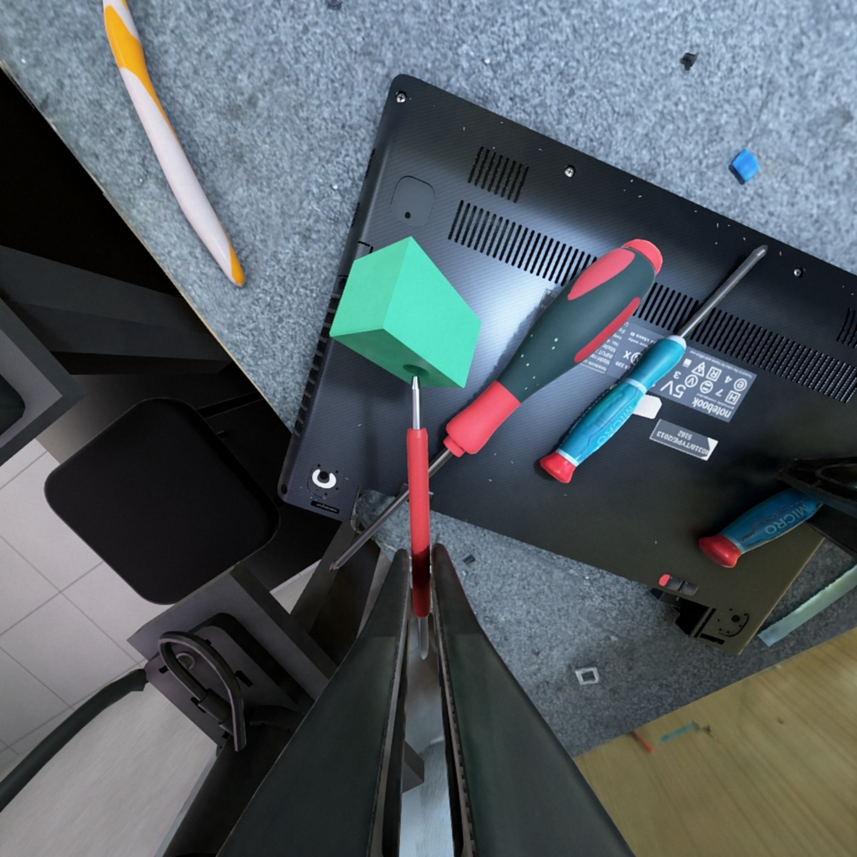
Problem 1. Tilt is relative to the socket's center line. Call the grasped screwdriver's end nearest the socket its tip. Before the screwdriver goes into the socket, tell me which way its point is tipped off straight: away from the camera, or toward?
Toward
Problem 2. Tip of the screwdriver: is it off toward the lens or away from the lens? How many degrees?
Toward the lens, 16°
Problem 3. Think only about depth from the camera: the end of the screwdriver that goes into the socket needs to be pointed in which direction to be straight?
Away from the camera
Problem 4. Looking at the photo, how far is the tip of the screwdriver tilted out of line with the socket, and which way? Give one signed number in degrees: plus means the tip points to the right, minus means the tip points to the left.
-18°
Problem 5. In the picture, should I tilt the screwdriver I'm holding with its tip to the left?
No
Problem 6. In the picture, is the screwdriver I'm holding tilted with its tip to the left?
Yes
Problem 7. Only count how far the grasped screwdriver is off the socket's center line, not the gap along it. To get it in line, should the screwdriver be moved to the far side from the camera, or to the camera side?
To the camera side, 3 mm.
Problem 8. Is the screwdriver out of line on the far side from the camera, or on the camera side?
On the far side from the camera, 3 mm.
